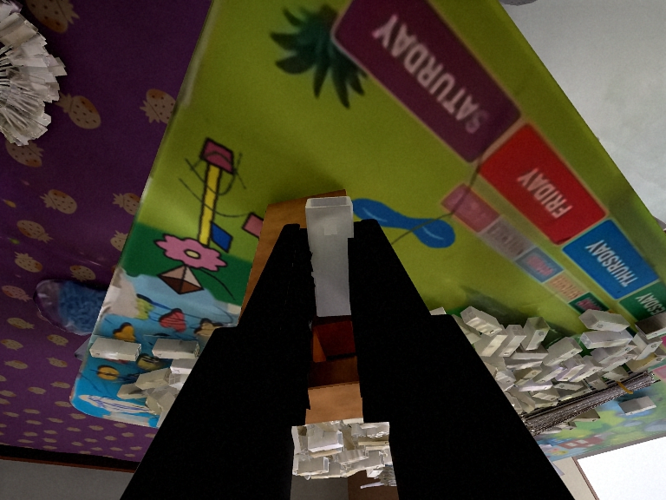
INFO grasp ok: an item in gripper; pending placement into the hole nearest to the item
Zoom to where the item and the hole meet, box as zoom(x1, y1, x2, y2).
zoom(200, 190, 420, 410)
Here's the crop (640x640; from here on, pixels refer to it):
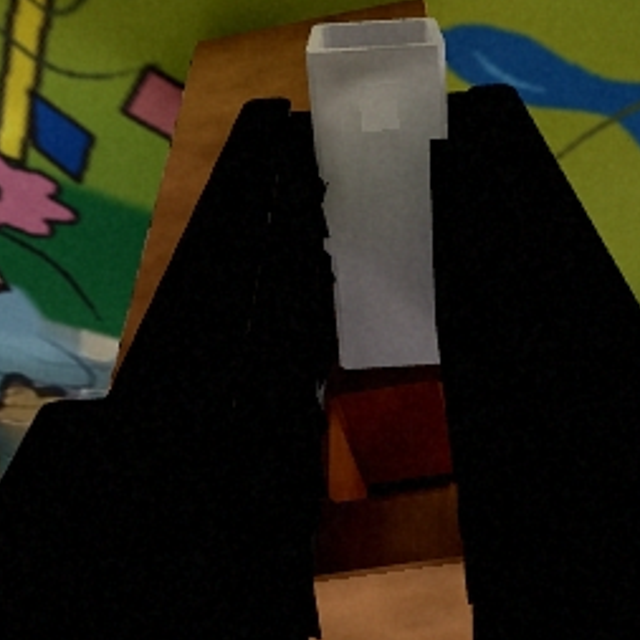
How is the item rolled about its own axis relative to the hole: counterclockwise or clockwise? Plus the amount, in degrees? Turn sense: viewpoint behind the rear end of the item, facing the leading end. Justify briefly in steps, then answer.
Across its leading end, its midline runs from (341, 339) to (444, 333)
Matched to the hole, that would run from (341, 338) to (445, 333)
So it's rolled about 1° counterclockwise
=> counterclockwise, 1°
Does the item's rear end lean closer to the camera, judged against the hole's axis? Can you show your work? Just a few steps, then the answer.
If it were straight, the item would be seen about 40° from end-on
It's seen about 57° from end-on
Its rear end leans 57 - 40 = 17° farther from the camera, so its leading end points closer to the camera
=> no
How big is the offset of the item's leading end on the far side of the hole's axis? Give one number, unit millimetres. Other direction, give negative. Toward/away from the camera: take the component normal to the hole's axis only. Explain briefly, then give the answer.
Leading end at (393, 336), hole at (388, 438)
Gap along the axis ≈ 6.1 mm
Pushed straight in, it lands at (406, 378)
Its miss has a component of 50.3 px farther from the camera
Scale that way ≈ 9.69 px/mm
Offset = 50.3 / 9.69 = 5.2 mm
=> +5.2
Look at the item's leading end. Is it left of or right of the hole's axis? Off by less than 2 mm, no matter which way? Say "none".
right
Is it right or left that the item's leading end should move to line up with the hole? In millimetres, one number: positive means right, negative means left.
-3.0
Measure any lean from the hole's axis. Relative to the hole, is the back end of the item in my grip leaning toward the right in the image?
Yes
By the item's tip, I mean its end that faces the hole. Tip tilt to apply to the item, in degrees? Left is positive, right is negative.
-12°
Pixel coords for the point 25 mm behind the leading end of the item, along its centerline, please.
(375, 47)
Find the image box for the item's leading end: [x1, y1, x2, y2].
[340, 306, 449, 369]
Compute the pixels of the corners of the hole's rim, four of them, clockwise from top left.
(330, 396), (442, 378), (454, 485), (329, 503)
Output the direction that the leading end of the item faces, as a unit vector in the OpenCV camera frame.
[0.06, 0.93, 0.37]
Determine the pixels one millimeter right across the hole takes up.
11.8
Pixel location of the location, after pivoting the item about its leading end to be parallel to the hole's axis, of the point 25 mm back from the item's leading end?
(322, 99)
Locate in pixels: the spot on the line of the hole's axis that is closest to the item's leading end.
(374, 396)
